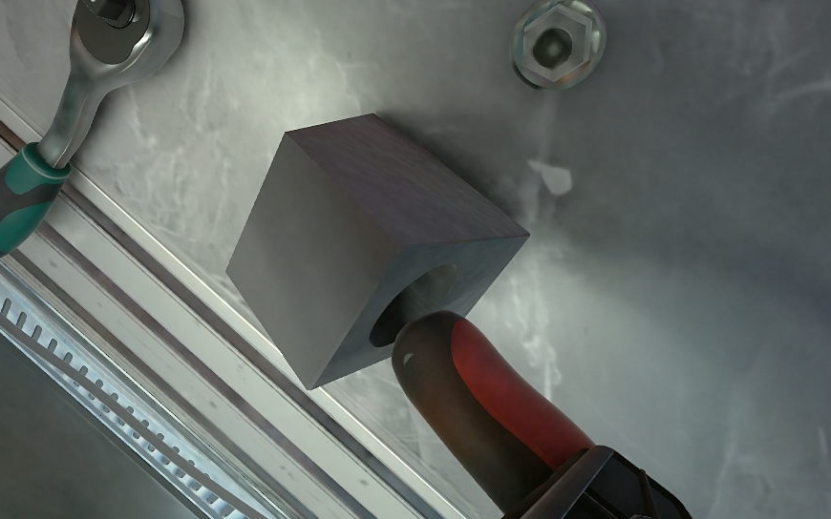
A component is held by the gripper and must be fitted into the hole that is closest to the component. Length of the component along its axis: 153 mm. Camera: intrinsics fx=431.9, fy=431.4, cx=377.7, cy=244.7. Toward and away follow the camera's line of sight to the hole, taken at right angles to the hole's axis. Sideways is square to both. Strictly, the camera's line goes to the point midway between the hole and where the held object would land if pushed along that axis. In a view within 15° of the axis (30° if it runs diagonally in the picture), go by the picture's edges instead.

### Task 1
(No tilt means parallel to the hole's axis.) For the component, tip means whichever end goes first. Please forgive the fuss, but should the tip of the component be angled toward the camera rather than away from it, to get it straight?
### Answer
No

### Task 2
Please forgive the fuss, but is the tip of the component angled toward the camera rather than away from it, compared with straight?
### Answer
Yes

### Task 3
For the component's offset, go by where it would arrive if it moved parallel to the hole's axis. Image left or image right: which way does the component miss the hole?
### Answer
Image left
